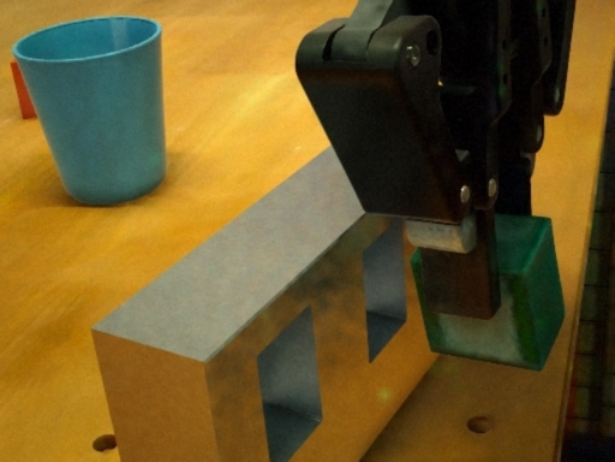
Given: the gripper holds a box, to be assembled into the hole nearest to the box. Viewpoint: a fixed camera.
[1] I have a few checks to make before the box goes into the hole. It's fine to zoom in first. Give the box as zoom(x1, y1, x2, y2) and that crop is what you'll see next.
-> zoom(295, 130, 615, 450)
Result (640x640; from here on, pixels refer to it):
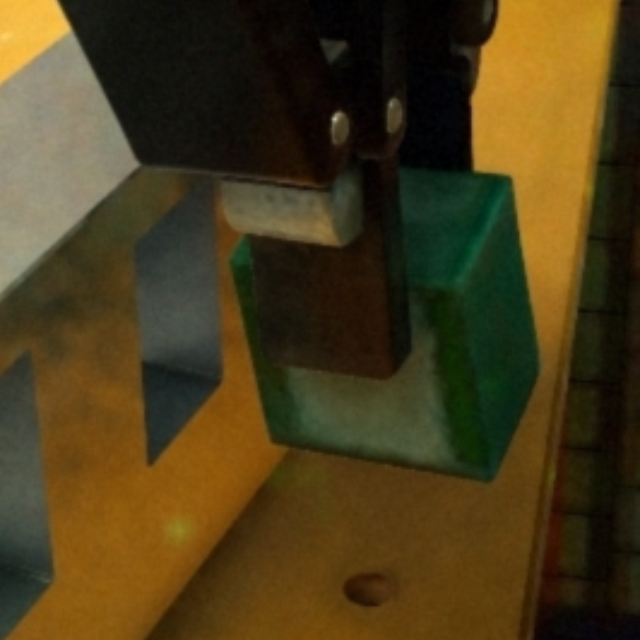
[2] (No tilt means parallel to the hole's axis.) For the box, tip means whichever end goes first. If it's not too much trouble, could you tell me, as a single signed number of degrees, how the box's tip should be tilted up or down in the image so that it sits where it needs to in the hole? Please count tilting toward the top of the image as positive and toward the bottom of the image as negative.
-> +4°
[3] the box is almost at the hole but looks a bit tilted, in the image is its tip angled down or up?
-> its tip is angled down.
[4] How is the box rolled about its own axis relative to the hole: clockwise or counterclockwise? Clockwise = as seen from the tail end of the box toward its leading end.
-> Counterclockwise
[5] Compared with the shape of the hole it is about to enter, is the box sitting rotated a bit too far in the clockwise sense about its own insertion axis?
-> No
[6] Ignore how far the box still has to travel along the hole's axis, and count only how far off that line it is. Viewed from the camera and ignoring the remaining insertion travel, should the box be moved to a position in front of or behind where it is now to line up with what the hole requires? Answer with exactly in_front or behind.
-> in_front
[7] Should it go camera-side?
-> Yes.
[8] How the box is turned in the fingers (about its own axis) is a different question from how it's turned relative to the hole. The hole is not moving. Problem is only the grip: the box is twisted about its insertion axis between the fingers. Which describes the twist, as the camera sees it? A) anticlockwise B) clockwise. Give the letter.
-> A
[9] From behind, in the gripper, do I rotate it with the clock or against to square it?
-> with
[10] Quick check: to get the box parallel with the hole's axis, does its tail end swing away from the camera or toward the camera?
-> Away
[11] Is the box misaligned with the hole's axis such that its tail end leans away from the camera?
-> No
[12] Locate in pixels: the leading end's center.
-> [275, 300]
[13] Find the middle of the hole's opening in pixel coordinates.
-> [181, 317]
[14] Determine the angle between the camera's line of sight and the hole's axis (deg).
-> 66 deg
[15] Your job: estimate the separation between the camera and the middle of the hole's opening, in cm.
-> 31.4 cm
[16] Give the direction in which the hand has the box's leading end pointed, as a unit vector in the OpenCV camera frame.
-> [-0.86, -0.10, 0.51]
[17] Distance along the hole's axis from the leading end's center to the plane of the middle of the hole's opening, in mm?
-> 11.8 mm
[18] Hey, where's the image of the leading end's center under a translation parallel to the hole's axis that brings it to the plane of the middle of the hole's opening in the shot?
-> [211, 286]
